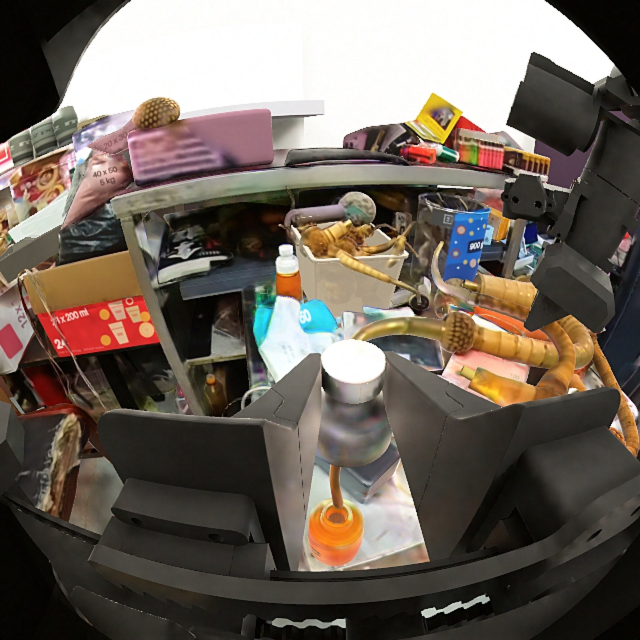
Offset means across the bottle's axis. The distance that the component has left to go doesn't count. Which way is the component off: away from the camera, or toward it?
away

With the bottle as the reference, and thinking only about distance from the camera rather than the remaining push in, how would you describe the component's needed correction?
Closer to the camera

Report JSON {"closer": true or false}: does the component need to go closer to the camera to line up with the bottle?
{"closer": true}

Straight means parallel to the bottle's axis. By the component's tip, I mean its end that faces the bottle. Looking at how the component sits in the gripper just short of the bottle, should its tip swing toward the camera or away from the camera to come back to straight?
Its tip should swing 1.6° away from the camera.

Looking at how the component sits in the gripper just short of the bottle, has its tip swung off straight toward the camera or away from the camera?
Its tip has swung 1.6° toward the camera.
